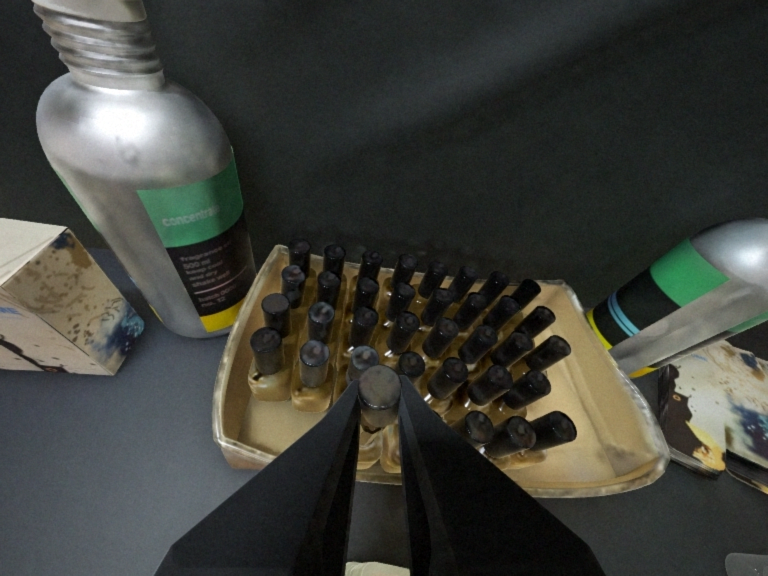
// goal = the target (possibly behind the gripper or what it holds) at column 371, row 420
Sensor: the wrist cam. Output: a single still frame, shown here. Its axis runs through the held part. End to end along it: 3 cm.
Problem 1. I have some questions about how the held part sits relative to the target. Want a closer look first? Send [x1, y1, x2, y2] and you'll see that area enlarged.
[320, 370, 420, 470]
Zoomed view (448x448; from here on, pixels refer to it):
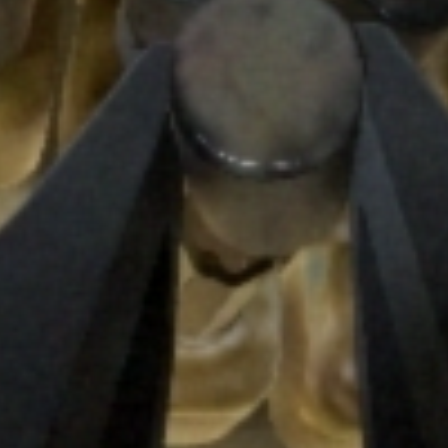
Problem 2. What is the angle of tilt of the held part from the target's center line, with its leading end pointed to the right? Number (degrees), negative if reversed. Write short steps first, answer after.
Leading end at (270, 168)
20 mm back along its center line: (268, 106)
If it were straight, that would be at (319, 93)
The difference has a component of 50.6 px to the left
At about 11.77 px/mm, that's 50.6 / 11.77 = 4.3 mm
Its upper end leans asin(4.3 / 20) = 12° that way, so its leading end points to the right
=> 12
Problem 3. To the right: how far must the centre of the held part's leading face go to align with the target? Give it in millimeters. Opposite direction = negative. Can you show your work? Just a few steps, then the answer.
Leading end at (270, 168), target at (231, 227)
Gap along the axis ≈ 19.9 mm
Pushed straight on, it lands at (232, 226)
Its miss has a component of 1.3 px to the right
Scale that way ≈ 9.16 px/mm
Offset = 1.3 / 9.16 = 0.1 mm
=> -0.1
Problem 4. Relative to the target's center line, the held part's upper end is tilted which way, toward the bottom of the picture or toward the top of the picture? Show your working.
Leading end at (270, 168)
20 mm back along its center line: (268, 106)
If it were straight, that would be at (319, 93)
The difference has a component of 14.8 px toward the bottom of the picture
At about 12.09 px/mm, that's 14.8 / 12.09 = 1.2 mm
Its upper end leans asin(1.2 / 20) = 3° that way, so its leading end points toward the top of the picture
=> down
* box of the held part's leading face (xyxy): [188, 84, 353, 259]
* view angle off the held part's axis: 14°
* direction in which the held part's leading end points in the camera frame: [0.00, 0.60, 0.80]
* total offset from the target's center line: 0.1 mm
